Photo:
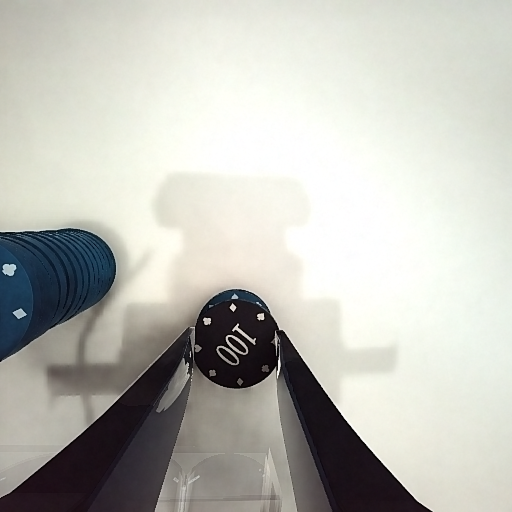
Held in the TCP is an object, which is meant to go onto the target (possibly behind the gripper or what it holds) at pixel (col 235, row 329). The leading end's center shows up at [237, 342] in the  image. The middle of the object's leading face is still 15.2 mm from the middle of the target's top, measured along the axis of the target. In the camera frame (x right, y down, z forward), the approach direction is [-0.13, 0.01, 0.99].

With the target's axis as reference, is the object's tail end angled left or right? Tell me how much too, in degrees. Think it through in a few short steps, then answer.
Leading end at [237, 342]
10 mm back along its center line: [235, 352]
If it were straight, that would be at [238, 350]
The difference has a component of 3.5 px left
At about 2.56 px/mm, that's 3.5 / 2.56 = 1.4 mm
Its tail end leans asin(1.4 / 10) = 8° that way, so its leading end points right
=> Left, 8°

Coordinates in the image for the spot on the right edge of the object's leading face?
[280, 336]

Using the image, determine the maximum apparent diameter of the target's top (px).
79 px

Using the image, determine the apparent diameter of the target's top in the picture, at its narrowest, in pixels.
75 px

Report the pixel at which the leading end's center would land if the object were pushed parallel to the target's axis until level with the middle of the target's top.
[235, 331]
